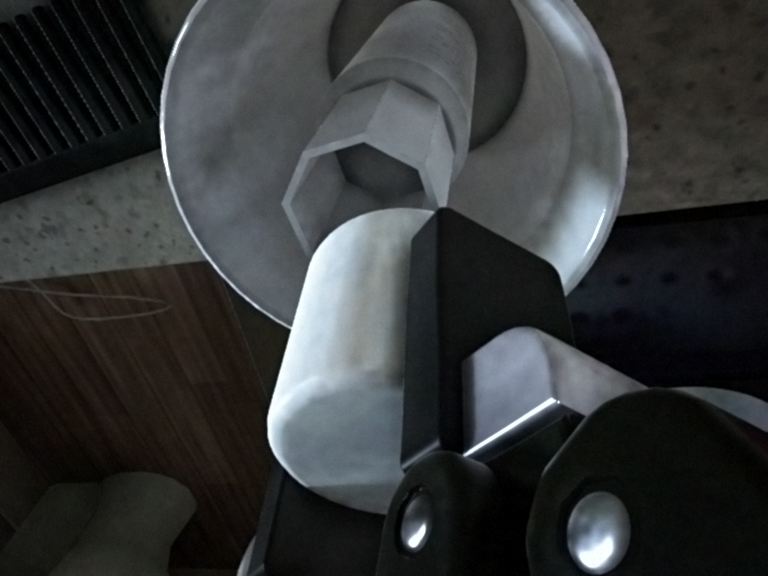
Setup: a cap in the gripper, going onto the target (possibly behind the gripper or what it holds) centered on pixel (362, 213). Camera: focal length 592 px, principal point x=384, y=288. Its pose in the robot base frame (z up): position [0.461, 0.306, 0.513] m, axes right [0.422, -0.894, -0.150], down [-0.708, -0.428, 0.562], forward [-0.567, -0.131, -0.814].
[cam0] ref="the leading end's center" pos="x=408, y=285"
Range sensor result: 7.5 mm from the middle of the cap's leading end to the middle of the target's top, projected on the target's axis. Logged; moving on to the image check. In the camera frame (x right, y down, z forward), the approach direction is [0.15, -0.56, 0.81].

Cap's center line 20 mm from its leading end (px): x=398, y=375
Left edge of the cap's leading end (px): x=311, y=262
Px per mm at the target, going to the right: 5.7
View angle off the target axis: 29.4°
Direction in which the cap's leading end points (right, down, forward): [0.10, -0.67, 0.74]
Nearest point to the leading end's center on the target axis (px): x=354, y=233
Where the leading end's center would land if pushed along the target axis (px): x=412, y=262
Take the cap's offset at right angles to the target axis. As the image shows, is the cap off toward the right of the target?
Yes
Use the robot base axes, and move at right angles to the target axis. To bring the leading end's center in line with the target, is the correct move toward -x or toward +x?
+x
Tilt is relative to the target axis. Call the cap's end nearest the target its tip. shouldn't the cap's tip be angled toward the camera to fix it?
no
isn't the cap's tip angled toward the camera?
yes
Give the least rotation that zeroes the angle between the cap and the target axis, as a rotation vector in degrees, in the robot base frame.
[-6, 6, 0]
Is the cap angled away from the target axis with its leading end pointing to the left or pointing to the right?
Left
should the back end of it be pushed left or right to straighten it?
left
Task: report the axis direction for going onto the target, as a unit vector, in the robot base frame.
[0.00, 0.00, -1.00]
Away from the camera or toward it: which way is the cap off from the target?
away
